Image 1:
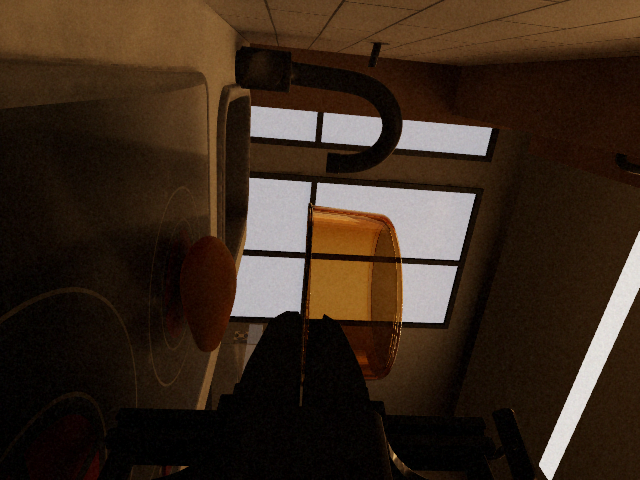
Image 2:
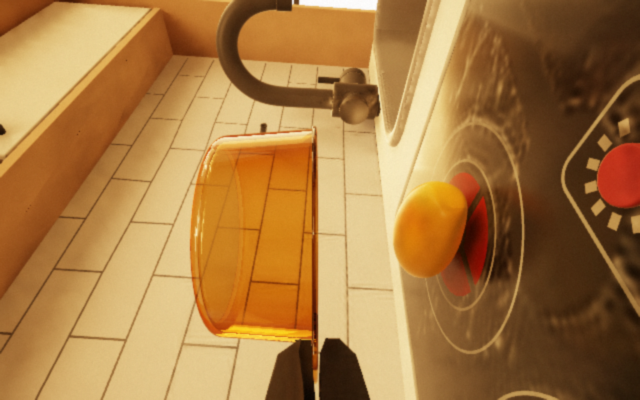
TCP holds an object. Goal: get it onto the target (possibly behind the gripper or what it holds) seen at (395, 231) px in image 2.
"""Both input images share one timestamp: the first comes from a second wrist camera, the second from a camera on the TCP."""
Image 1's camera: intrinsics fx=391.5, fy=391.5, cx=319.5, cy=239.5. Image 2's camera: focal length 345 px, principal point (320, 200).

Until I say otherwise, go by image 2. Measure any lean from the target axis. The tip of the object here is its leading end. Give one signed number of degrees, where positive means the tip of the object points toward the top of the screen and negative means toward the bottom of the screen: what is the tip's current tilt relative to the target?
3.8

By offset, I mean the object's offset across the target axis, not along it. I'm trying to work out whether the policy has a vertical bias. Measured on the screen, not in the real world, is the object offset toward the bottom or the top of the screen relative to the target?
Bottom

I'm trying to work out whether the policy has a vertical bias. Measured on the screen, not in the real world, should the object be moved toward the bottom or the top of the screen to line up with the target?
Top

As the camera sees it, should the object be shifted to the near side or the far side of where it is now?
the far side

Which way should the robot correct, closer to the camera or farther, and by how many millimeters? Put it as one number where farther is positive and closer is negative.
+1.9 mm
